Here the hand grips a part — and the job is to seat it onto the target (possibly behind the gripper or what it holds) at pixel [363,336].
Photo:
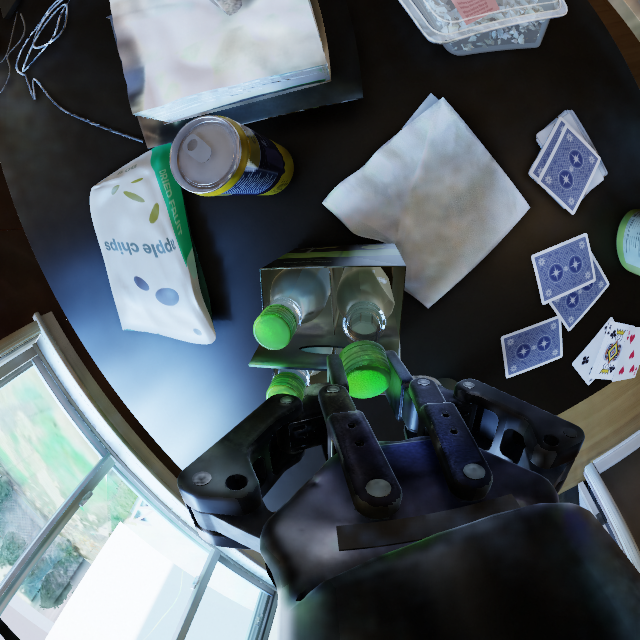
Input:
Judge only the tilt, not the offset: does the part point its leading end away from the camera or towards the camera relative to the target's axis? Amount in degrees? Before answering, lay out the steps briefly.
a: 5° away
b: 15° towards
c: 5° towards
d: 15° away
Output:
Leading end at (361, 358)
10 mm back along its center line: (364, 372)
If it were straight, that would be at (361, 368)
The difference has a component of 4.4 px away from the camera
At about 1.72 px/mm, that's 4.4 / 1.72 = 2.6 mm
Its rear end leans asin(2.6 / 10) = 15° that way, so its leading end points towards the camera
=> b
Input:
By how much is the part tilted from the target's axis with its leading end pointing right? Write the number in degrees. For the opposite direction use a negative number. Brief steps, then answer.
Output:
Leading end at (361, 358)
10 mm back along its center line: (364, 372)
If it were straight, that would be at (361, 368)
The difference has a component of 4.0 px right
At about 2.0 px/mm, that's 4.0 / 2.0 = 2.0 mm
Its rear end leans asin(2.0 / 10) = 12° that way, so its leading end points left
=> -12
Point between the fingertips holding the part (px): (360, 368)
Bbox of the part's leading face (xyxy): [337, 339, 385, 375]
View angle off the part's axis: 45°
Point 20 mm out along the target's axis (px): (362, 351)
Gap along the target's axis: 26.9 mm
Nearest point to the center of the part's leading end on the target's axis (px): (362, 357)
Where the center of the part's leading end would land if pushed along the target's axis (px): (363, 337)
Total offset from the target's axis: 0.6 mm
